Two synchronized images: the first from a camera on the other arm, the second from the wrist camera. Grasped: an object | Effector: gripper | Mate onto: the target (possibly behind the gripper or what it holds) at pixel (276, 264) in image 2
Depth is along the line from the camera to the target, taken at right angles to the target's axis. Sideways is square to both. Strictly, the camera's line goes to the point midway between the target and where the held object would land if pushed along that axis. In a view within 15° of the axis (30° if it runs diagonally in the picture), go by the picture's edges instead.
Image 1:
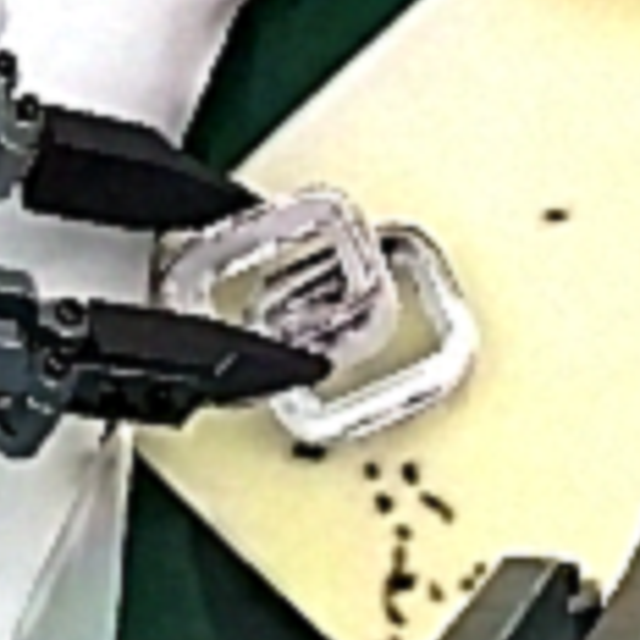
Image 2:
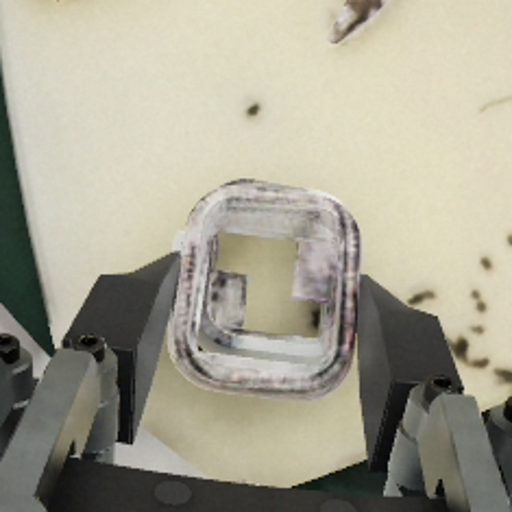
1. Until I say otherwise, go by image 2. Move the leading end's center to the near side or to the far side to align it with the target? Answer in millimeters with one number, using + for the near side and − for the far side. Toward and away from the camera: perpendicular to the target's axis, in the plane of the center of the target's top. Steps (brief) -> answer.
Image 2: leading end at (265, 297), target at (276, 264)
Image 1: leading end at (284, 308), target at (352, 318)
Let g be the gap along the axis, d the offset away from image 2's camera, and s the offset to the right in image 2
s ≈ 2.1 mm
In image 2 it looks -8.2 mm out along the axis: 0.37 g + 0.93 d - 0.01 s = -8.2
In image 1 it looks 9.5 mm out along the axis: 0.5 g - 0.46 d - 0.73 s = 9.5
Solving: g = 10.2 mm, d = -12.9 mm
So: -12.9

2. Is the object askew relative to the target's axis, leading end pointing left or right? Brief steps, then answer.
Leading end at (265, 297)
10 mm back along its center line: (268, 285)
If it were straight, that would be at (273, 285)
The difference has a component of 4.5 px left
At about 4.37 px/mm, that's 4.5 / 4.37 = 1.0 mm
Its rear end leans asin(1.0 / 10) = 6° that way, so its leading end points right
So: right
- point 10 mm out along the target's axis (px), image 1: (340, 298)
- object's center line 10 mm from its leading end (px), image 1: (268, 283)
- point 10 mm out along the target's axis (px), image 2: (284, 251)
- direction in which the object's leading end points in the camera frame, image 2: [-0.09, 0.49, 0.87]
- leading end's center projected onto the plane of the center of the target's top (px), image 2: (258, 308)
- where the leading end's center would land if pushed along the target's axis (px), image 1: (297, 327)
